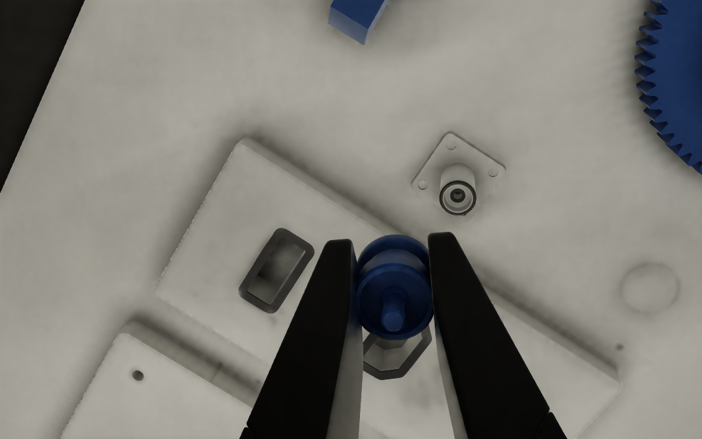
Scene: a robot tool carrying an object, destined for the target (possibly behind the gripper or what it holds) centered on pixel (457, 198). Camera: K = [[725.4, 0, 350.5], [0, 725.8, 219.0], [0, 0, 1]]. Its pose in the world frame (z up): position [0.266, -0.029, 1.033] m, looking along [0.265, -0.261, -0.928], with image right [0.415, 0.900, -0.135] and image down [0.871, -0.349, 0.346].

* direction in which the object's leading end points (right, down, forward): [0.07, -0.26, 0.96]
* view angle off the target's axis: 19°
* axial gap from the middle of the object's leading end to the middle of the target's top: 40.5 mm
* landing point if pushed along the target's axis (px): [409, 199]
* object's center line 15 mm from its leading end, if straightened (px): [388, 310]
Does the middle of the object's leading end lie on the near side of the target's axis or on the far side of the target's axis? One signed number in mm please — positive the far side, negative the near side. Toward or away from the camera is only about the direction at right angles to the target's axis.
1.1
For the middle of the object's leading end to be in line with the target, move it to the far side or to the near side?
near side
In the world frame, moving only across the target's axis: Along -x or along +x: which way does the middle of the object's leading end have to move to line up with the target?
+x
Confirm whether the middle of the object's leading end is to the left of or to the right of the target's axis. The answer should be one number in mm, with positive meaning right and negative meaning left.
-11.0
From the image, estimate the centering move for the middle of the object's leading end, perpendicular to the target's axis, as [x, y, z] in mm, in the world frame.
[4.0, 10.3, 0.0]
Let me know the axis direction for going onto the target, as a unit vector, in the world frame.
[0.00, 0.00, -1.00]
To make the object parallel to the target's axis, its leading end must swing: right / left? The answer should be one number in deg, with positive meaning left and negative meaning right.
-3
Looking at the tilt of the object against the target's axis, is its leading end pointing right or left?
left
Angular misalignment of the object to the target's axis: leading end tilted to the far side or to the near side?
far side
